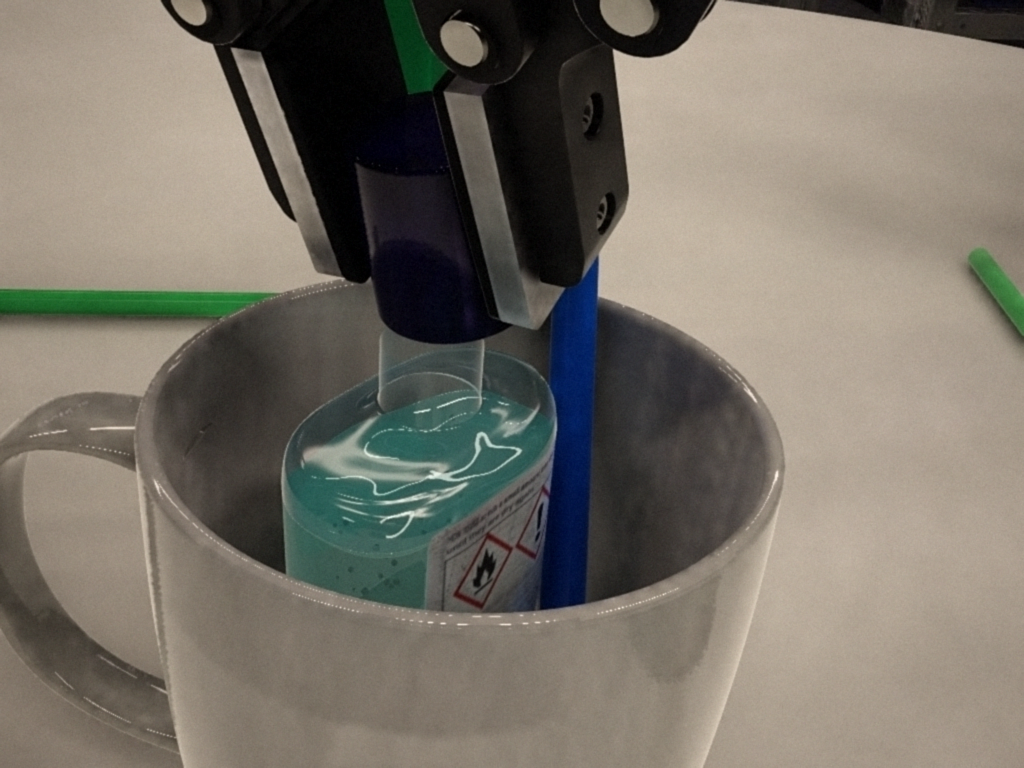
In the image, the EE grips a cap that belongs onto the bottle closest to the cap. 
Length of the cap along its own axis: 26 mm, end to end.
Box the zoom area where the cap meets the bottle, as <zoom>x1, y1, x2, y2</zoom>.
<zoom>220, 40, 670, 490</zoom>
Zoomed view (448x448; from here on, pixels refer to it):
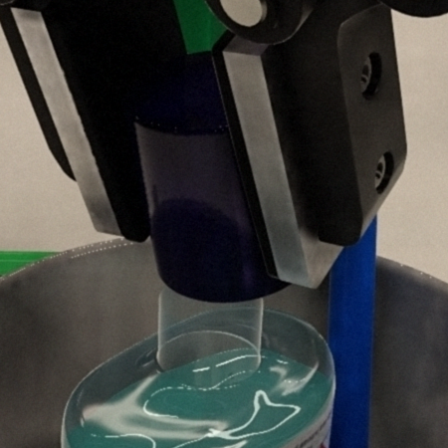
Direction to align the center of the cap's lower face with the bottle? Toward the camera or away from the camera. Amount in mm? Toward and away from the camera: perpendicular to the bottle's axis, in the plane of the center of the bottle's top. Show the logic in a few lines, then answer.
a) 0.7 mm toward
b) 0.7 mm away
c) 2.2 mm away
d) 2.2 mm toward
Bottom at (235, 256), bottle at (207, 356)
Gap along the axis ≈ 17.3 mm
Pushed straight on, it lands at (229, 360)
Its miss has a component of 2.4 px toward the camera
Scale that way ≈ 3.6 px/mm
Offset = 2.4 / 3.6 = 0.7 mm
=> b
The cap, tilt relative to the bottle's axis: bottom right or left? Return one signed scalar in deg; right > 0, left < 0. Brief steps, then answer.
Bottom at (235, 256)
20 mm back along its center line: (217, 130)
If it were straight, that would be at (243, 122)
The difference has a component of 25.1 px left
At about 7.63 px/mm, that's 25.1 / 7.63 = 3.3 mm
Its top leans asin(3.3 / 20) = 9° that way, so its bottom points right
=> 9
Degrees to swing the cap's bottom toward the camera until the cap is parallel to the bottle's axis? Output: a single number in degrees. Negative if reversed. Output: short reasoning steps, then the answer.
If it were straight, the cap would be seen about 63° from end-on
It's seen about 56° from end-on
Its top leans 63 - 56 = 7° toward the camera, so its bottom points away from the camera
=> 7
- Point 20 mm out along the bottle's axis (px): (212, 236)
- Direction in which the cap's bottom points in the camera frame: [0.09, 0.78, 0.63]
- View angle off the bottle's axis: 58°
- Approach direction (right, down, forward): [-0.07, 0.85, 0.52]
